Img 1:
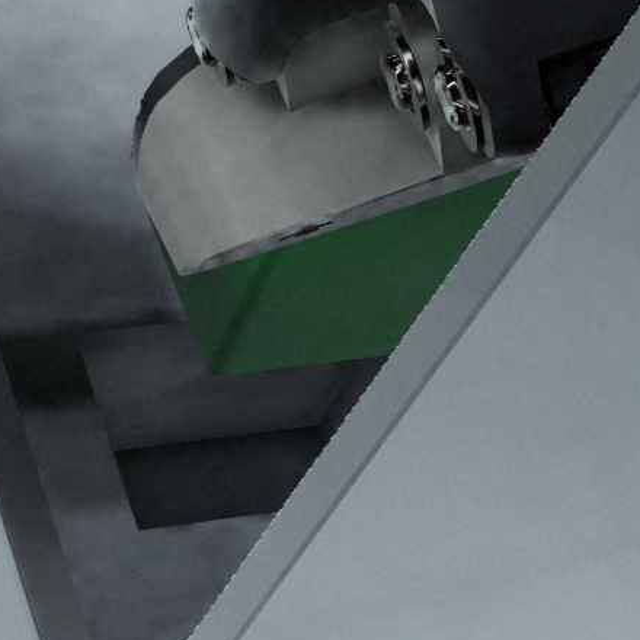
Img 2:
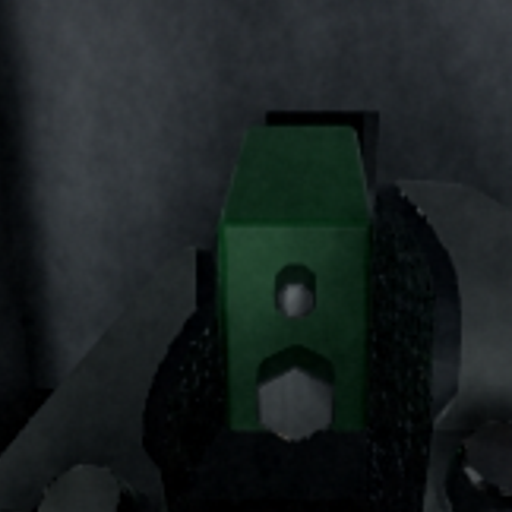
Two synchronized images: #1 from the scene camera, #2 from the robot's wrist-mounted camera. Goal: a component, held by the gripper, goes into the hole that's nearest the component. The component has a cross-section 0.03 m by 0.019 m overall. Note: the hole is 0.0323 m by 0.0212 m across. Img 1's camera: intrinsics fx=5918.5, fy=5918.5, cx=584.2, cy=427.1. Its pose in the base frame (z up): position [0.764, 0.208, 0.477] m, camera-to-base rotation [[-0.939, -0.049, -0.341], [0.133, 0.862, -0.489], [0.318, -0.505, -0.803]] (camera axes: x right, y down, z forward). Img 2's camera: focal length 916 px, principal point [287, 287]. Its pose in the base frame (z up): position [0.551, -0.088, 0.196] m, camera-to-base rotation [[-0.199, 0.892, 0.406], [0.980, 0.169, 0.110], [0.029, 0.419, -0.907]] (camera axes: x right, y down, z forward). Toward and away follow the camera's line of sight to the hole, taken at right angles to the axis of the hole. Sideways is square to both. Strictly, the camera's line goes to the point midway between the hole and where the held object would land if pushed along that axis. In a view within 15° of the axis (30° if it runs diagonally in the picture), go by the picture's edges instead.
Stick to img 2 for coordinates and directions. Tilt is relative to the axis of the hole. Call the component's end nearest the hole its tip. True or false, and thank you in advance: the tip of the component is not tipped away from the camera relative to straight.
False

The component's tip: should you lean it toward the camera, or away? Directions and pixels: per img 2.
toward

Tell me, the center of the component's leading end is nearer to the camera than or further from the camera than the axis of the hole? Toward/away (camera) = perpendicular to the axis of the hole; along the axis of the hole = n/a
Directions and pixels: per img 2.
nearer

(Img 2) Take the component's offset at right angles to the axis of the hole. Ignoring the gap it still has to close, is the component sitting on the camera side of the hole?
Yes

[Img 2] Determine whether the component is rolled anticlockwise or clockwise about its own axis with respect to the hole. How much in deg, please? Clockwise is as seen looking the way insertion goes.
1.0 degrees anticlockwise

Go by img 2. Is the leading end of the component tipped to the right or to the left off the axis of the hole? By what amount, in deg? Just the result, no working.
2.8 degrees right

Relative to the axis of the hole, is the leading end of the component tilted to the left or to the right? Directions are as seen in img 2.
right

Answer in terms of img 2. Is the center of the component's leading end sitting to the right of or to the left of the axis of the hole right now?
left

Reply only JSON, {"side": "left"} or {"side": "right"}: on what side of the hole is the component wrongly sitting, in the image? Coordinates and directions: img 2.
{"side": "left"}
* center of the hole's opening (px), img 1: [266, 411]
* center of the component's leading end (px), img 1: [323, 280]
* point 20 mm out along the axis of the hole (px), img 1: [327, 298]
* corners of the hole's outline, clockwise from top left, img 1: [72, 332], [390, 295], [458, 488], [136, 531]
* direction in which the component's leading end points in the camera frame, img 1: [-0.32, 0.55, 0.77]
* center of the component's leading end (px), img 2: [300, 208]
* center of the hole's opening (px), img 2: [320, 193]
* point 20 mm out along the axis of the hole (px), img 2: [327, 231]
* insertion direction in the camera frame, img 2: [-0.03, -0.42, 0.91]
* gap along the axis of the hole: 15 mm
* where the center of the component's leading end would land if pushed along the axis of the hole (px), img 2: [297, 181]
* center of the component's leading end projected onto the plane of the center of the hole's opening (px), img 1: [277, 366]

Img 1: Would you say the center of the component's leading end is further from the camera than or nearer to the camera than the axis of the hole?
further

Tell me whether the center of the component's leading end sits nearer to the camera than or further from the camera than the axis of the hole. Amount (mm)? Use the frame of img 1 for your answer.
5 mm further
